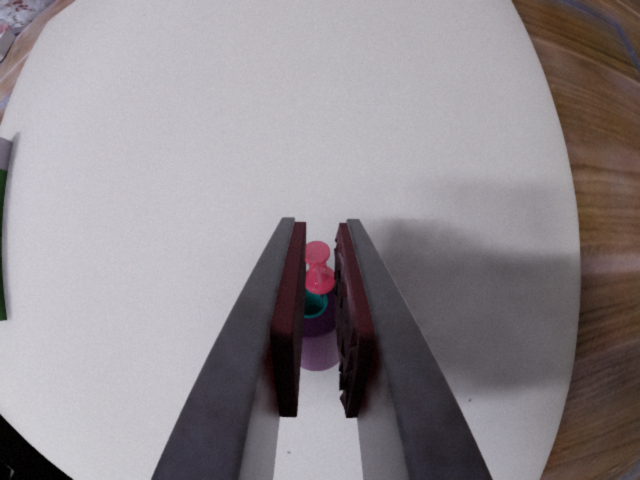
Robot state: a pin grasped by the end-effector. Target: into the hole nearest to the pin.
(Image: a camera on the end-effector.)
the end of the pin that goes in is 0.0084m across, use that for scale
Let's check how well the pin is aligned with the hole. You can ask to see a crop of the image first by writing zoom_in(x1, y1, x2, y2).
zoom_in(260, 220, 380, 340)
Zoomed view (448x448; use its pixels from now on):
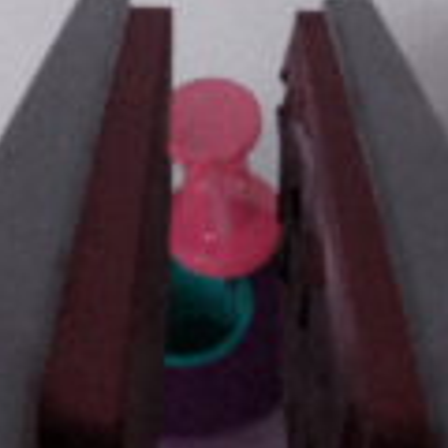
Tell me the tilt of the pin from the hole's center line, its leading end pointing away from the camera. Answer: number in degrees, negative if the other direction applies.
0
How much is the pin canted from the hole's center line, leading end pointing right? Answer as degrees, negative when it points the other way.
1
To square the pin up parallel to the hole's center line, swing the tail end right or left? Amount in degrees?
Right, 1 degree
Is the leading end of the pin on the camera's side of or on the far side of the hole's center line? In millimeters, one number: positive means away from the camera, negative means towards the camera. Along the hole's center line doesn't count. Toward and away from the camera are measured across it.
-1
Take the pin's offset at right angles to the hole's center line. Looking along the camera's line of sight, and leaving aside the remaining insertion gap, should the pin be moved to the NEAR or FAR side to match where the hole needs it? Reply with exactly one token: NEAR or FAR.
FAR
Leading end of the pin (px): x=233, y=299
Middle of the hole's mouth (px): x=184, y=306
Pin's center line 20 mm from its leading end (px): x=212, y=149
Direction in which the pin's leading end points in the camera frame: [0.08, 0.67, 0.73]
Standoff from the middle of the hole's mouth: 1 mm
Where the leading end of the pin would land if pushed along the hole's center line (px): x=234, y=307
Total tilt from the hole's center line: 1 degree
